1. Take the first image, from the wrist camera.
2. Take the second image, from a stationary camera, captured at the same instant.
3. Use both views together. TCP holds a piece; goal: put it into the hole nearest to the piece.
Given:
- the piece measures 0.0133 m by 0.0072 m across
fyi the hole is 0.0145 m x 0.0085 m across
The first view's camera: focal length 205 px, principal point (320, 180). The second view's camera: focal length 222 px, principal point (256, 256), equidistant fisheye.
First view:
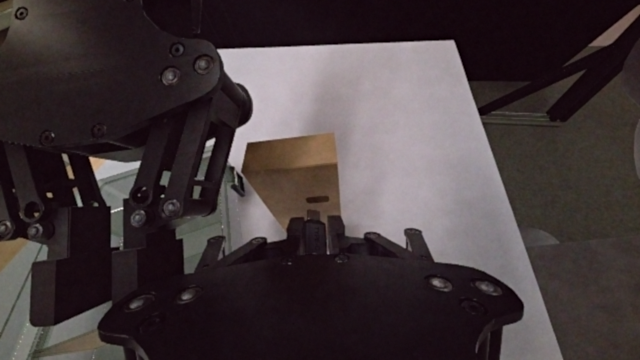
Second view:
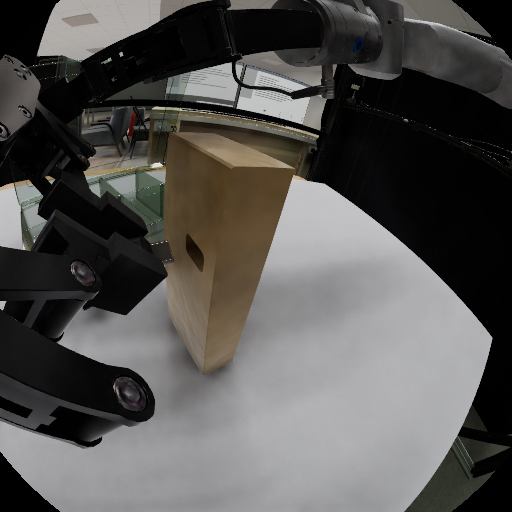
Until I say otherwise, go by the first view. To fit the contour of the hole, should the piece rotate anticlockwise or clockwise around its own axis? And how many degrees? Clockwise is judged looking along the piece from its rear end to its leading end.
32 degrees anticlockwise
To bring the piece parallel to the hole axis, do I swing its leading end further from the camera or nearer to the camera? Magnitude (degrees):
0 degrees
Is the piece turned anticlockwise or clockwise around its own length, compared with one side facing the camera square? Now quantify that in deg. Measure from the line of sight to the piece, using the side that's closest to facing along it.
24 degrees clockwise
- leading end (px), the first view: (313, 210)
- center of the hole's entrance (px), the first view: (317, 199)
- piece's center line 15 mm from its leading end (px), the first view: (314, 235)
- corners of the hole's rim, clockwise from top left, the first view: (304, 197), (328, 195), (329, 201), (307, 203)
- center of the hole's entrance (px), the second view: (194, 252)
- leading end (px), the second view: (170, 250)
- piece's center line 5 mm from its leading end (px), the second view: (156, 254)
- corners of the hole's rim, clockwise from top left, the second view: (186, 231), (204, 255), (202, 275), (185, 250)
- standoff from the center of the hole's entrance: 7.7 mm
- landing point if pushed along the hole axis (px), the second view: (191, 246)
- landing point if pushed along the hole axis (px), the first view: (313, 199)
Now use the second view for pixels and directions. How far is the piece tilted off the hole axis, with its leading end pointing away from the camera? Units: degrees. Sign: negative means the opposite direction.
0
